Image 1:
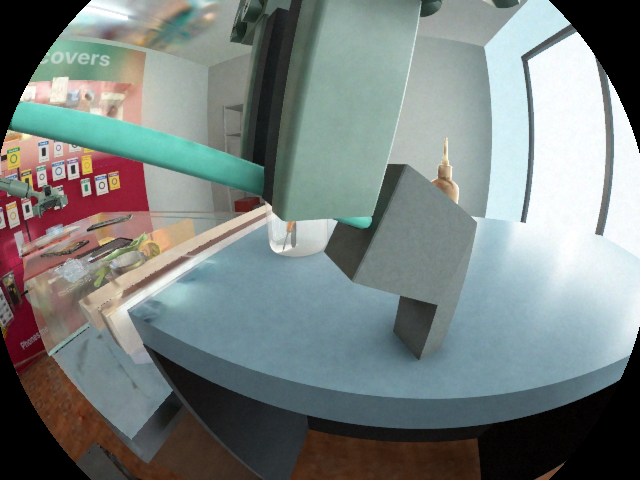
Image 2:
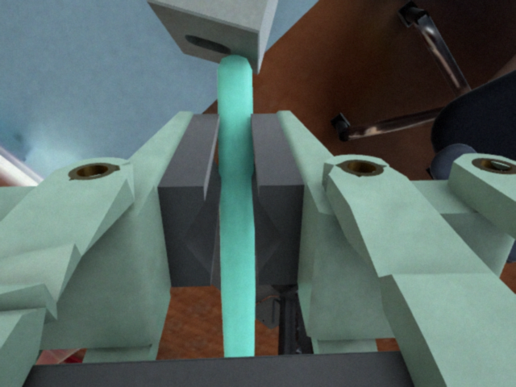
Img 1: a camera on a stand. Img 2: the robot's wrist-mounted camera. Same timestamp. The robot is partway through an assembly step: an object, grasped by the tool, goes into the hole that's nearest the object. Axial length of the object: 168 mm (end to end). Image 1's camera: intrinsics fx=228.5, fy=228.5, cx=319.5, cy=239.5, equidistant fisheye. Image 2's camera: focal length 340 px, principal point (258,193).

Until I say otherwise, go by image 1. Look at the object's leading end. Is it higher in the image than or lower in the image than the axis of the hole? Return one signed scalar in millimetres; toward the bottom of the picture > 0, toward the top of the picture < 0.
0.1
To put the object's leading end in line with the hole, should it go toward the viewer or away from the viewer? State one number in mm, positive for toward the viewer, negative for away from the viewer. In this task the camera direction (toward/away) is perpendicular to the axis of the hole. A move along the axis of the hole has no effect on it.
-8.2
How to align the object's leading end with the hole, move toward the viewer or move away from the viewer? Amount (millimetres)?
away, 8.2 mm
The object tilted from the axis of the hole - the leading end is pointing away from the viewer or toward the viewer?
away
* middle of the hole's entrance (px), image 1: (356,215)
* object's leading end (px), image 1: (364,219)
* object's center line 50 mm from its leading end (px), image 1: (208,162)
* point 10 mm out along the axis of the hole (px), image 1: (332,204)
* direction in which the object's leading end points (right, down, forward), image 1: [0.76, 0.19, 0.62]
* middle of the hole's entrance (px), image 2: (208,44)
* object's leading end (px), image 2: (234,55)
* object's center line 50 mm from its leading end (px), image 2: (236,221)
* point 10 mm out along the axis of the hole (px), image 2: (200,78)
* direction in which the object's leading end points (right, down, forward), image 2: [0.00, -0.99, -0.14]
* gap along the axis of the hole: 0.9 mm
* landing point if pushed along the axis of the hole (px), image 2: (235,52)
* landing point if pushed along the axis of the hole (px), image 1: (367,220)
